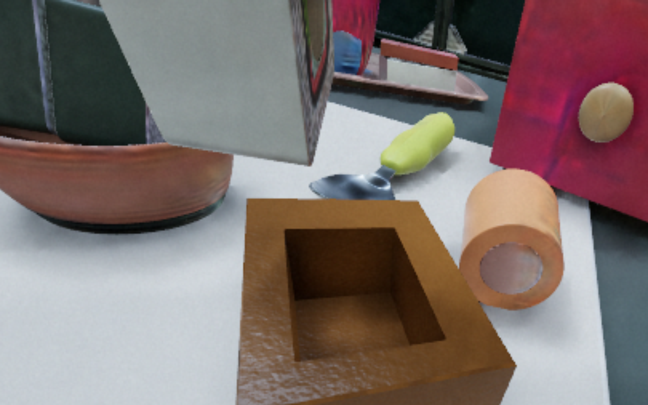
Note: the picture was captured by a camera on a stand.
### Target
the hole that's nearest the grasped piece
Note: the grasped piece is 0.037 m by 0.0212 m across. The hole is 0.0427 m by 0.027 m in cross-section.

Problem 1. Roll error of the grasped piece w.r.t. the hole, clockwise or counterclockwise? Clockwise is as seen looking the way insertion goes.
clockwise
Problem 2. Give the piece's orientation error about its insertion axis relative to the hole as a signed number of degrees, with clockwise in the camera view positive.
14°
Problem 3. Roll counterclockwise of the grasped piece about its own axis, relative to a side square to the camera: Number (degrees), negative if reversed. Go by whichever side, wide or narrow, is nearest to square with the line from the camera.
-17
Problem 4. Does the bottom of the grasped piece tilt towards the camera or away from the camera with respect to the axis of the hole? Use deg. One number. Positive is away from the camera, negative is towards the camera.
15
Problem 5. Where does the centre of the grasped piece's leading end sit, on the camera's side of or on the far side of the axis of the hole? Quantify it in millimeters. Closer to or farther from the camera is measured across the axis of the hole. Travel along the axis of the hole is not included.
21 mm to the far side
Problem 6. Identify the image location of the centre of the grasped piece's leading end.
(266, 104)
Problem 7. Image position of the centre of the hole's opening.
(356, 278)
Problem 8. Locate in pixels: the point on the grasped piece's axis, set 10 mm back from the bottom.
(254, 45)
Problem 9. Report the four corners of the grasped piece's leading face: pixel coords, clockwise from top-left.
(229, 48), (334, 72), (311, 172), (169, 151)
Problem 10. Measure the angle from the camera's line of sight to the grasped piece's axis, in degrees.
61
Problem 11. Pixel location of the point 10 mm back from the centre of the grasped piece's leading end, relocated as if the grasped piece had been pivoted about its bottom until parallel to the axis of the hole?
(256, 40)
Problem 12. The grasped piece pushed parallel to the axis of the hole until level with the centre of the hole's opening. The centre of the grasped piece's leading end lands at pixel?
(285, 228)
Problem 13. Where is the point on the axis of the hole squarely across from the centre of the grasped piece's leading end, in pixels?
(355, 151)
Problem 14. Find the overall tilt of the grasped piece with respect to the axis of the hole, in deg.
15
